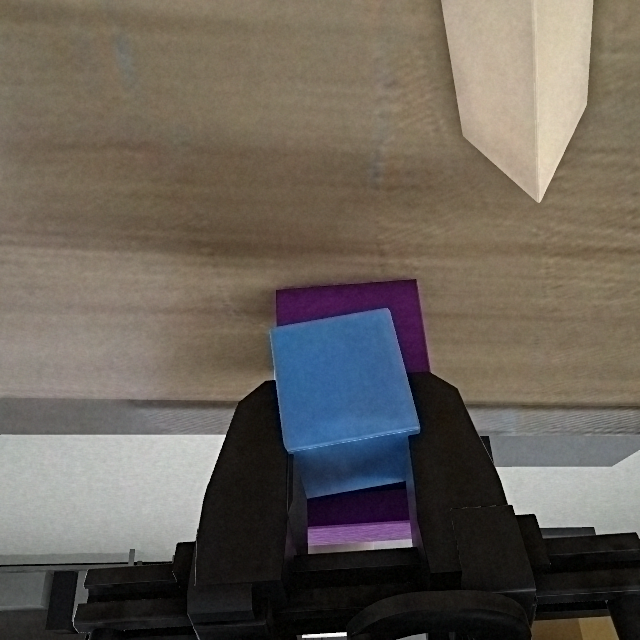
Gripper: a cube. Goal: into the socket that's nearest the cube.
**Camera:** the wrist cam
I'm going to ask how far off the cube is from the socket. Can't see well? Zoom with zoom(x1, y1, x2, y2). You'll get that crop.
zoom(260, 350, 520, 610)
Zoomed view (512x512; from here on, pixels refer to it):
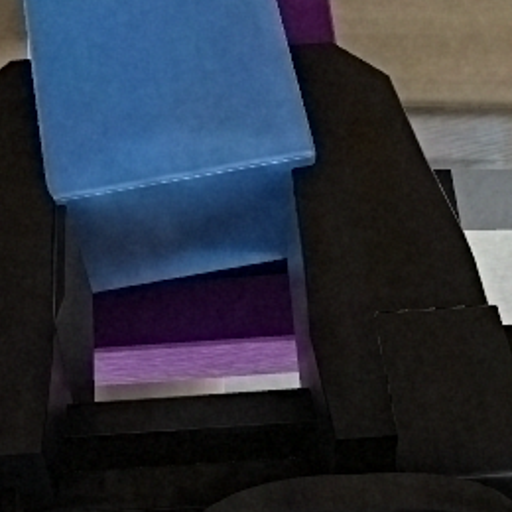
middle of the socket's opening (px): [193, 164]
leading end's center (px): [172, 160]
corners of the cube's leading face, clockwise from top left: [50, 74], [254, 38], [307, 256], [80, 296]
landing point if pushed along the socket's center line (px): [174, 191]
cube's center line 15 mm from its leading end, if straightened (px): [168, 114]
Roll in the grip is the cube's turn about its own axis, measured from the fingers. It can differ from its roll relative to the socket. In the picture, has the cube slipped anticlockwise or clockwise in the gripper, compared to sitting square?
anticlockwise
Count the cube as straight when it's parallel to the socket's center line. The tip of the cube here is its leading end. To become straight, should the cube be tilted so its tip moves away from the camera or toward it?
It should be tilted so its tip moves away from the camera.
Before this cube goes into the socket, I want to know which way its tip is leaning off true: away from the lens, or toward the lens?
Toward the lens
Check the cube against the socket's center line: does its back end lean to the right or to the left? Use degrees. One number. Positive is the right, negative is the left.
-1
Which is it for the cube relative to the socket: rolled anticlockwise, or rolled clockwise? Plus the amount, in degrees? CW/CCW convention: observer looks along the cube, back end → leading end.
6 deg anticlockwise
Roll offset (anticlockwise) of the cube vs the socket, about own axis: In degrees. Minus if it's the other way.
6
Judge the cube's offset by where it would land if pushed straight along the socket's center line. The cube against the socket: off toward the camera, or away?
toward the camera
